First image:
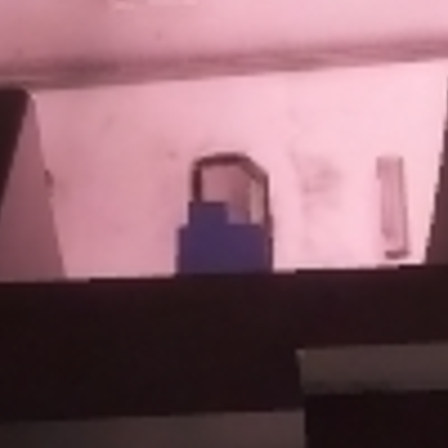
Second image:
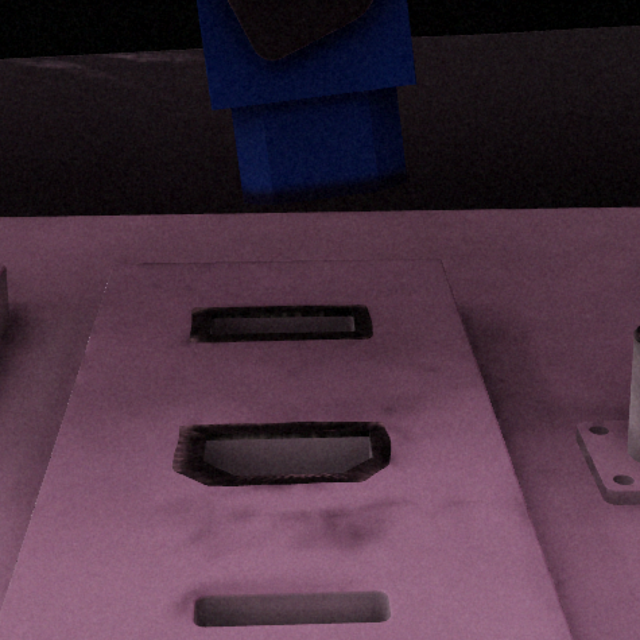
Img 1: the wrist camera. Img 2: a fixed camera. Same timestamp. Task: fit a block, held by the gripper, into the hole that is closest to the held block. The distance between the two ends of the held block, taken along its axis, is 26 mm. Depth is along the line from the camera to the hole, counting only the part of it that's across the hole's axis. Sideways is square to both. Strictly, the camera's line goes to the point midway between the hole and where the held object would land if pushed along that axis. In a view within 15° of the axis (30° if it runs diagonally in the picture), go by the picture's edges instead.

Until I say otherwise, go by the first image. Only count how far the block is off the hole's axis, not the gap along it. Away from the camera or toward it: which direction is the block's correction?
Away from the camera.
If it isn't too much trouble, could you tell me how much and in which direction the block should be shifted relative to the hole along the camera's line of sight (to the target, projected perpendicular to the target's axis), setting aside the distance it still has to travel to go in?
6 mm away from the camera
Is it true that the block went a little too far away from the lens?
No
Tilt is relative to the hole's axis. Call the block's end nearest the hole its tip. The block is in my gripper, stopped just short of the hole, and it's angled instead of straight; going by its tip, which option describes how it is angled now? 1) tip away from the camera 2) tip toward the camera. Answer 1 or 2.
2
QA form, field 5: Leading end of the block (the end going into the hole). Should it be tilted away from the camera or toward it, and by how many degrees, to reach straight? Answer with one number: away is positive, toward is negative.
4°
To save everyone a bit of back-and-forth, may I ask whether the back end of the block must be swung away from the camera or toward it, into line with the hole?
Toward
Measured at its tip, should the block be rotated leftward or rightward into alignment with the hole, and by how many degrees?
Leftward, 9°
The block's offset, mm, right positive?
-4 mm
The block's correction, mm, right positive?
4 mm
